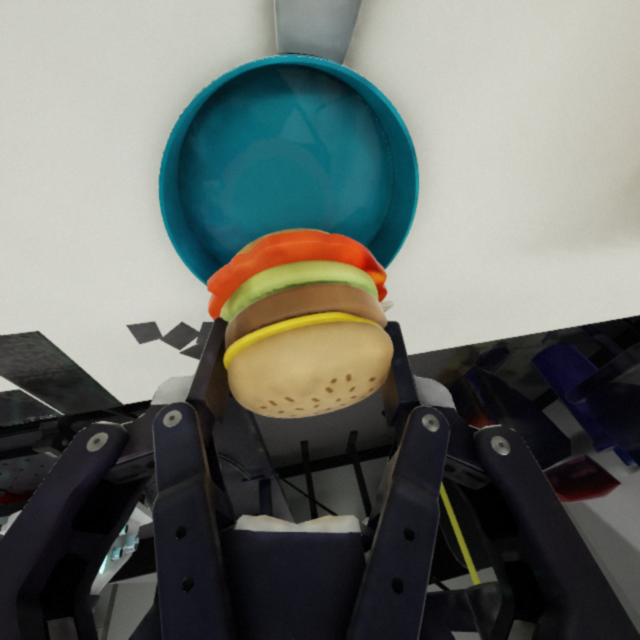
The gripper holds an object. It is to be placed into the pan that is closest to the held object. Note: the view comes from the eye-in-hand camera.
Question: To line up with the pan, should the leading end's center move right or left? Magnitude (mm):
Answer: 8.3 mm right
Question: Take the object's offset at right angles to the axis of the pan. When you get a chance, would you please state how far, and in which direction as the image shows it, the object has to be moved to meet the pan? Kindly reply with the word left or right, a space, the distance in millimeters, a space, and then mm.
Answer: right 8.3 mm
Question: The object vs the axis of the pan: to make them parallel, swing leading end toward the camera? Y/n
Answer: No
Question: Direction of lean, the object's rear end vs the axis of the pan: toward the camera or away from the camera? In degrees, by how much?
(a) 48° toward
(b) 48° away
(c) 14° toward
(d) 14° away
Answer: d
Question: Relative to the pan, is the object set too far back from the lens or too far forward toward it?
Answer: Too far back from the lens, 16.8 mm.
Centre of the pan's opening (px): (299, 226)
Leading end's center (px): (292, 273)
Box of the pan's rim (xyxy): [164, 62, 414, 310]
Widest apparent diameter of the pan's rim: 253 px
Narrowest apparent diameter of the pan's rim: 245 px
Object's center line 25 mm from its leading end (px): (301, 318)
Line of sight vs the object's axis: 53°
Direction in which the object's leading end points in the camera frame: [-0.20, -0.87, 0.45]
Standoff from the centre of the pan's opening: 11.1 mm
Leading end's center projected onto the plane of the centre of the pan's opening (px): (289, 259)
